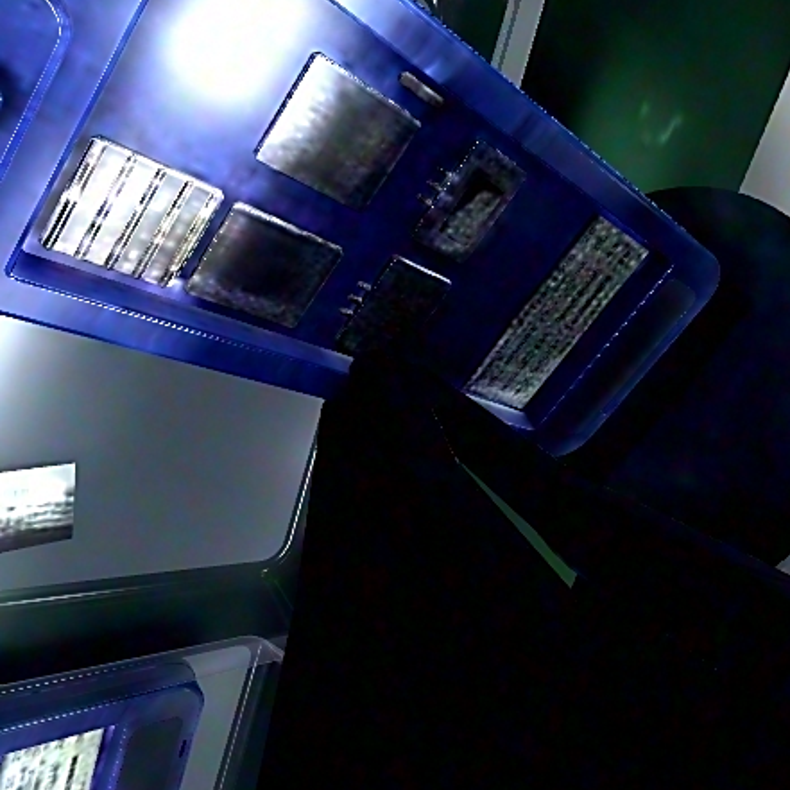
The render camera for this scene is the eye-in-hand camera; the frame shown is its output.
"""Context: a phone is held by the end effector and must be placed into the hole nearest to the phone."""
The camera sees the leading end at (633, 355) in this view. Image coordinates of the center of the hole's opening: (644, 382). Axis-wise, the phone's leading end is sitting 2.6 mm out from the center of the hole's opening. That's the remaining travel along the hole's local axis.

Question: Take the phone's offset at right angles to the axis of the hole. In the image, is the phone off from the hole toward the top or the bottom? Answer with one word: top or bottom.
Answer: top
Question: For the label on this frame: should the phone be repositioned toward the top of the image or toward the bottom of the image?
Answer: Bottom
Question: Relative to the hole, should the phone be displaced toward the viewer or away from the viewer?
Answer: Toward the viewer
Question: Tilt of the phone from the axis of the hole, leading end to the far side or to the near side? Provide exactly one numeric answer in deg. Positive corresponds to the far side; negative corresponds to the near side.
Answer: -5
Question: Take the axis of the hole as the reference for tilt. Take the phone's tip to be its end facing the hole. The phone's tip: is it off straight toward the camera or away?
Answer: Toward, by 5°.
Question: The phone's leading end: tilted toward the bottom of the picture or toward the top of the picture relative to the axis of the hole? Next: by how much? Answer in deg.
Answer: 6° down
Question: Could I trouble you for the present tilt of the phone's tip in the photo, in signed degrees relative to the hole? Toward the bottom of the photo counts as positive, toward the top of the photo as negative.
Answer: +6°
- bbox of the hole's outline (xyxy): [551, 258, 755, 501]
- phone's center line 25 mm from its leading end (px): (557, 316)
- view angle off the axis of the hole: 33°
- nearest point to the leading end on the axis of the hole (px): (637, 380)
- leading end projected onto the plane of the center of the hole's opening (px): (640, 357)
